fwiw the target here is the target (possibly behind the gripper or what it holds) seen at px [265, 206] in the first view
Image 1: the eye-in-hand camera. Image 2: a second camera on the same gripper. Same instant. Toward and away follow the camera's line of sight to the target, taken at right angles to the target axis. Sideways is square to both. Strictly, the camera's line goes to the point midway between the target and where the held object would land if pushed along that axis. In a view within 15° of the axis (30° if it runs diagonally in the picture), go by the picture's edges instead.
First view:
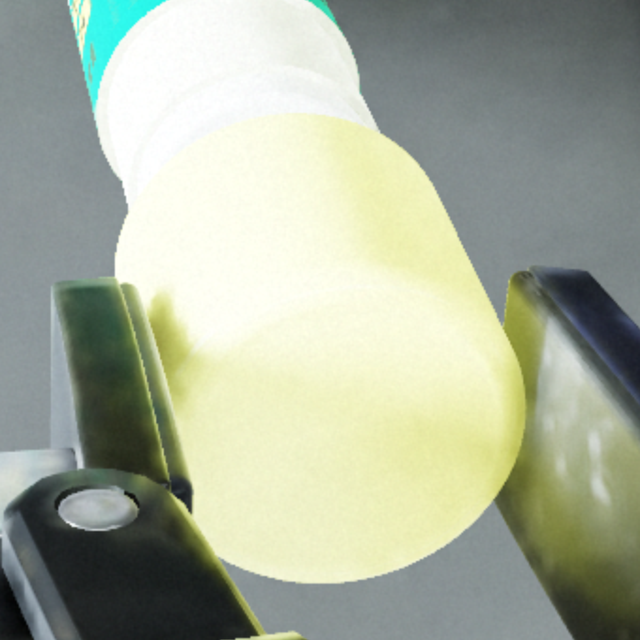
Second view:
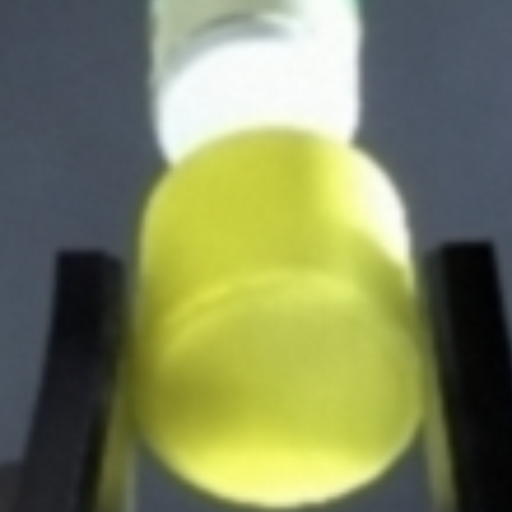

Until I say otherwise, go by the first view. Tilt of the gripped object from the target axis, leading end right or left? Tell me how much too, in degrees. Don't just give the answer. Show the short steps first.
Leading end at (280, 263)
20 mm back along its center line: (320, 379)
If it were straight, that would be at (322, 376)
The difference has a component of 3.2 px left
At about 12.07 px/mm, that's 3.2 / 12.07 = 0.3 mm
Its rear end leans asin(0.3 / 20) = 1° that way, so its leading end points right
Answer: 1° right
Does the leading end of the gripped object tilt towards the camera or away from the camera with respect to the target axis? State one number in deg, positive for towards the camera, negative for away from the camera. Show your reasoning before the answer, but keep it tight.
Leading end at (280, 263)
20 mm back along its center line: (320, 379)
If it were straight, that would be at (322, 376)
The difference has a component of 1.8 px away from the camera
At about 9.98 px/mm, that's 1.8 / 9.98 = 0.2 mm
Its rear end leans asin(0.2 / 20) = 1° that way, so its leading end points towards the camera
Answer: 1
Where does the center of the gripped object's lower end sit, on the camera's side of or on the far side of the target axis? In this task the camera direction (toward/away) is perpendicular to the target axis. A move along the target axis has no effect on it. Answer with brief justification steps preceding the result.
The first view: leading end at (280, 263), target at (265, 206)
The second view: leading end at (273, 239), target at (253, 126)
Let g be the gap along the axis, d the offset away from the first view's camera, and s the offset to the right in the first view
s ≈ -0.5 mm
In the first view it looks 5.4 mm out along the axis: 0.48 g + 0.88 d = 5.4
In the second view it looks 13.2 mm out along the axis: 0.51 g - 0.79 d + 0.35 s = 13.2
Solving: g = 19.4 mm, d = -4.4 mm
Answer: camera's side
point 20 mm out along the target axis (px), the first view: (301, 303)
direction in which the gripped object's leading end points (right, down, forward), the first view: [-0.03, -0.50, 0.87]
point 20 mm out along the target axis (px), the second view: (254, 215)
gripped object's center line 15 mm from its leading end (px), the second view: (276, 316)
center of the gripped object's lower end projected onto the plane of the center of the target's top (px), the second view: (272, 153)
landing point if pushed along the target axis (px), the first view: (247, 172)
